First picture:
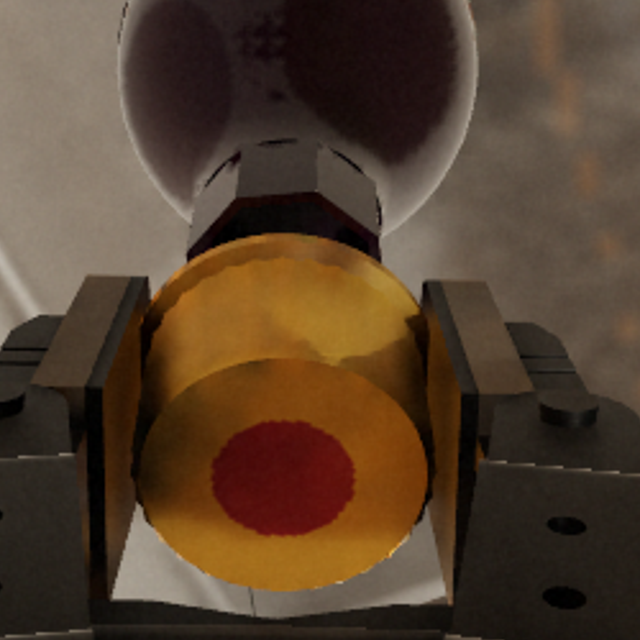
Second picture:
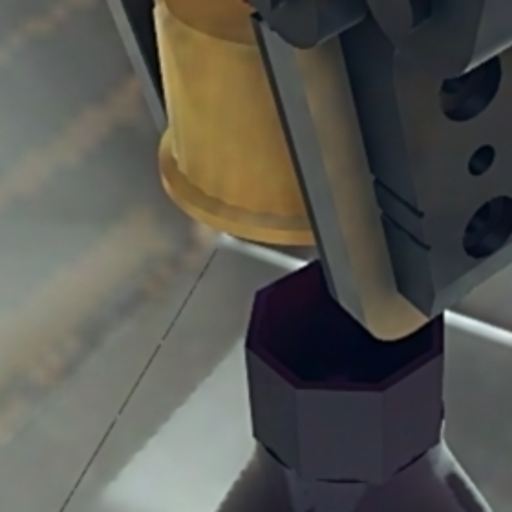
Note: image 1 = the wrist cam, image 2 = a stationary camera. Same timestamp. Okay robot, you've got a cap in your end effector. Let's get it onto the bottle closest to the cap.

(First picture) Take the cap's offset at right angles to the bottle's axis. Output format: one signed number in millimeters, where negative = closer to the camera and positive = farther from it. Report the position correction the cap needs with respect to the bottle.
3.7
